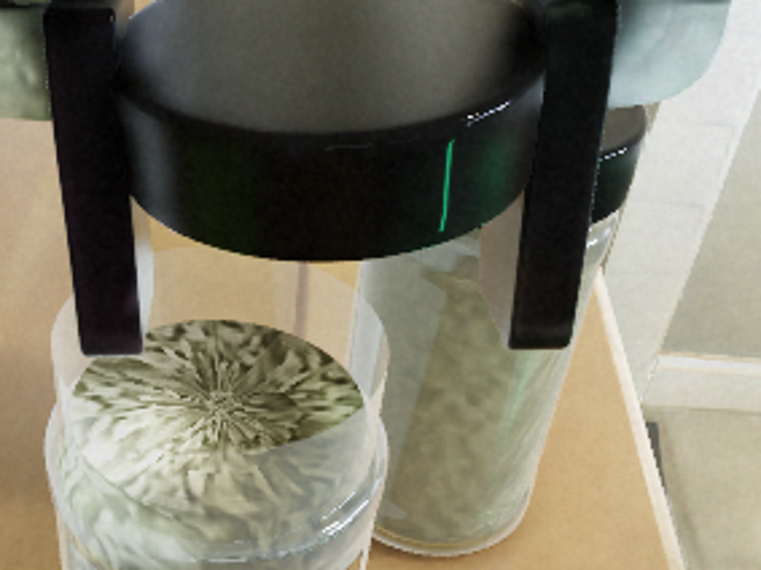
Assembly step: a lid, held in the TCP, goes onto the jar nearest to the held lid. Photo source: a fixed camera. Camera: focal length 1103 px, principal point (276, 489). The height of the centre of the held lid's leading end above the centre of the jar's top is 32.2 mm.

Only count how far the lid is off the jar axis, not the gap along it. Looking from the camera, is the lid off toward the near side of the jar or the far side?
Far side
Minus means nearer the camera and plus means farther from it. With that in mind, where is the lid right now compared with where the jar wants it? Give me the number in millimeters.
+6 mm
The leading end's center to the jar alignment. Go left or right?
Left
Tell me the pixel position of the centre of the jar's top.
(219, 407)
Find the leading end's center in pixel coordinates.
(326, 151)
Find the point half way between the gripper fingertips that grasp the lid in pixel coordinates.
(320, 332)
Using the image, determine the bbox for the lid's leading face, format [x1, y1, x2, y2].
[121, 64, 534, 264]
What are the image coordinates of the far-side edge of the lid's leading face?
(326, 64)
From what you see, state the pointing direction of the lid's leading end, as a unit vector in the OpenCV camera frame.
[0.04, 0.71, 0.70]
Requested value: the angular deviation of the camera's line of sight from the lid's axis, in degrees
63°
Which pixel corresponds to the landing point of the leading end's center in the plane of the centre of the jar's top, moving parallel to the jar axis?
(303, 381)
